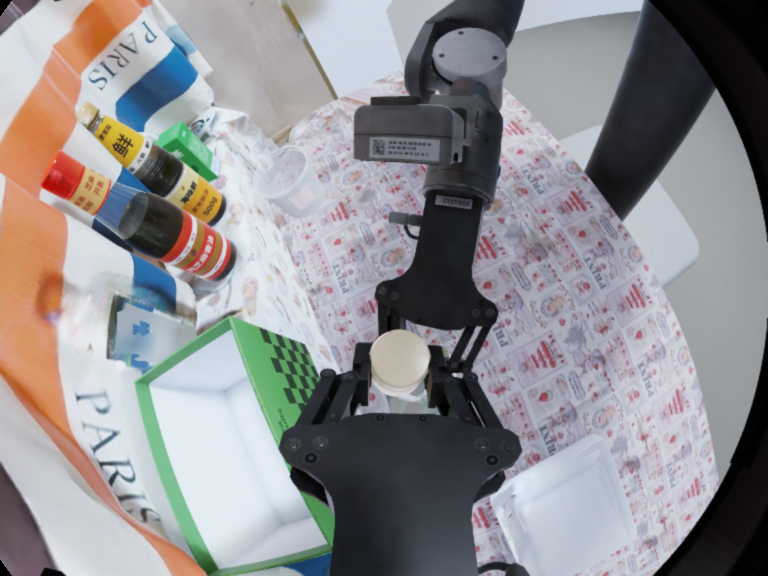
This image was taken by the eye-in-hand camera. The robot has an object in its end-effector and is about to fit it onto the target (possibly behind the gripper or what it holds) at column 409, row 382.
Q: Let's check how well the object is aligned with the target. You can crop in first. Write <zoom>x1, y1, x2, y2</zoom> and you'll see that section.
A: <zoom>360, 330, 460, 430</zoom>
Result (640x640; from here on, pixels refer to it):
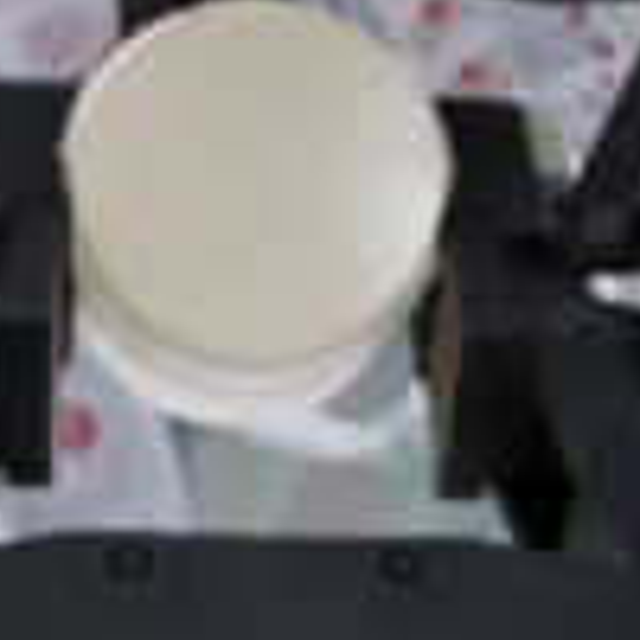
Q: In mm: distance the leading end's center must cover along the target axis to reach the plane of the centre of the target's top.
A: Can't tell exactly from nearly end-on: roughly 0 to 17 mm. A side view would help.
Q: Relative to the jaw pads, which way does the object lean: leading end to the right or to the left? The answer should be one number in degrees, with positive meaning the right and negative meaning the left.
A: 0
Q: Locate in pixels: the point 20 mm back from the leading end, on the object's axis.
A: (249, 210)
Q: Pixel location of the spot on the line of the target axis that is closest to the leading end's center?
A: (289, 337)
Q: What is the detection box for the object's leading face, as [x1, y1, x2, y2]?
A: [69, 105, 399, 425]
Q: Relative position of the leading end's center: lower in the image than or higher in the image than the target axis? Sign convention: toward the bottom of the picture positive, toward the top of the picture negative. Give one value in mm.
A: -7
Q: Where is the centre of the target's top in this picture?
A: (315, 335)
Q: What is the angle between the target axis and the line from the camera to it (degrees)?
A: 10
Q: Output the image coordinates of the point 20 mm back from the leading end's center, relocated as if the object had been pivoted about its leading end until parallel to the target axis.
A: (182, 257)
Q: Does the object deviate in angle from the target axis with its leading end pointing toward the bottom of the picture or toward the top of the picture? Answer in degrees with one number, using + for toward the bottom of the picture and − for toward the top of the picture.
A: 11
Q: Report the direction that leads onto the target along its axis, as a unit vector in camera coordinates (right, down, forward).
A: [0.25, 0.27, 0.93]
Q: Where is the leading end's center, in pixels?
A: (235, 262)
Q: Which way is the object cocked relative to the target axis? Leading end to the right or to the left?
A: left
